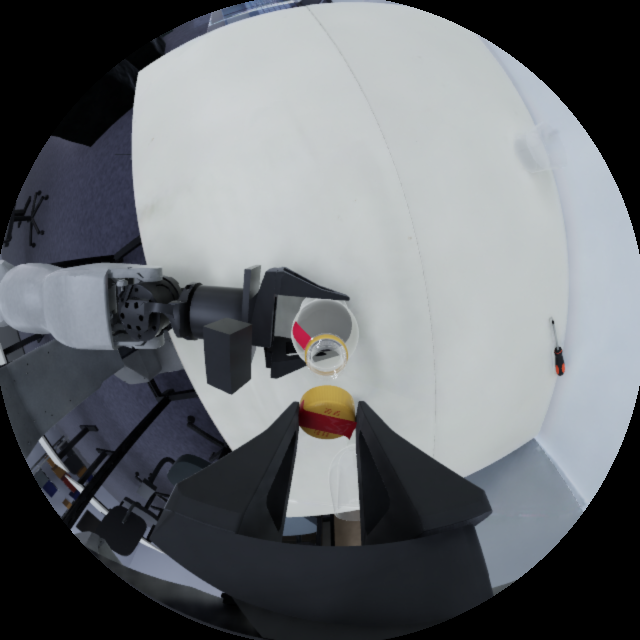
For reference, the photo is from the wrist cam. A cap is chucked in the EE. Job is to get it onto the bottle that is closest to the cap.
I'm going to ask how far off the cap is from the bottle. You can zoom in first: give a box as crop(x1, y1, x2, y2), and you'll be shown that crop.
crop(240, 310, 380, 450)
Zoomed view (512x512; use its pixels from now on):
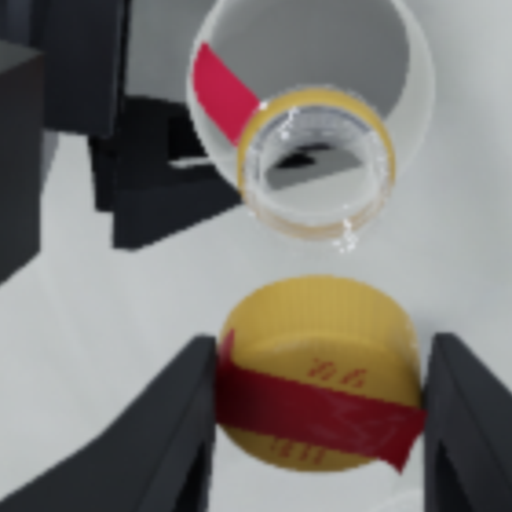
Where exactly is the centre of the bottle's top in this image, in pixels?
(318, 200)
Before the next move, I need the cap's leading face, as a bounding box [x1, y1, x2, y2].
[218, 275, 417, 416]
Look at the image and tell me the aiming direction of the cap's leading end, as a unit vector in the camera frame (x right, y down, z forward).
[0.04, -0.37, 0.93]
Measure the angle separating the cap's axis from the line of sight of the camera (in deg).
44°
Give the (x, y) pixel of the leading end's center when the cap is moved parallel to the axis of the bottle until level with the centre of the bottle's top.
(315, 240)
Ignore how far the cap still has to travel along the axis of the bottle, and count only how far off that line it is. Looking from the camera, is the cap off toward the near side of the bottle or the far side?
Far side
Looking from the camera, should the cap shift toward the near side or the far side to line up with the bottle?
Near side
